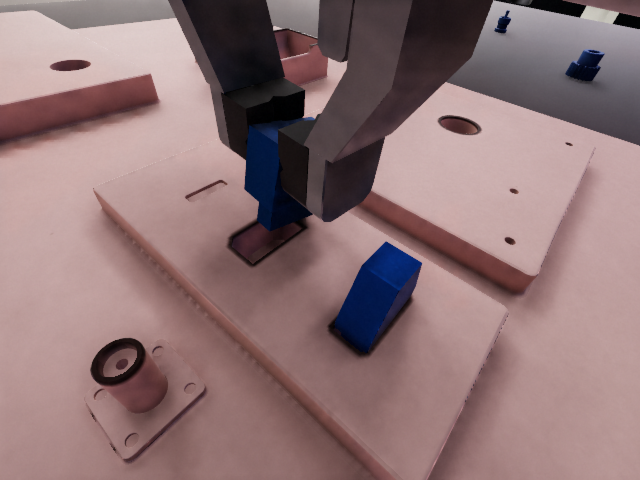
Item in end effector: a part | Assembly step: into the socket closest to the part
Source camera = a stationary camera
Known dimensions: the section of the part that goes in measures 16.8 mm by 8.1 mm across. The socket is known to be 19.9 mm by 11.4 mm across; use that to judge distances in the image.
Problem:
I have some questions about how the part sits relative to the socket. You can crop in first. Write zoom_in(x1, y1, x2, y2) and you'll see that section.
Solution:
zoom_in(190, 180, 340, 330)
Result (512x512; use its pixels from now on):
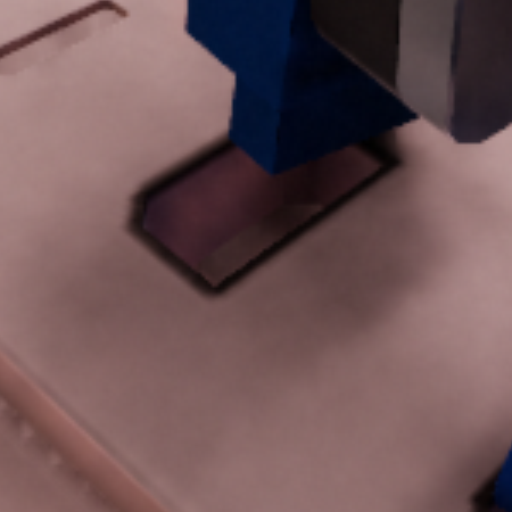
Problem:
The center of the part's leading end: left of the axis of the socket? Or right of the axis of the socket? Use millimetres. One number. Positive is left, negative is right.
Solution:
-5
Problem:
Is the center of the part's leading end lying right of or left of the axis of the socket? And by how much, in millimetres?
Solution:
Right, 5 mm
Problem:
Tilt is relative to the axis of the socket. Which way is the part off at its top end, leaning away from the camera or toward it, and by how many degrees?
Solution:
Away from the camera, 5°
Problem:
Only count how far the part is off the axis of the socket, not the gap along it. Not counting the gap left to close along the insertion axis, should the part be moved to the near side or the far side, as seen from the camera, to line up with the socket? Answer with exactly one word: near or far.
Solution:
near
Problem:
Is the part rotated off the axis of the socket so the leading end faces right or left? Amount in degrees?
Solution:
Left, 9°
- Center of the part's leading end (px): x=319, y=121
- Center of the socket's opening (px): x=260, y=184
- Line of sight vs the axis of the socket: 46°
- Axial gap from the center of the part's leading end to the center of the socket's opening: 3 mm
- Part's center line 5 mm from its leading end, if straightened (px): x=319, y=75
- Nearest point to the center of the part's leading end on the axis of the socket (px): x=258, y=156
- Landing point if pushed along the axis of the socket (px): x=319, y=149
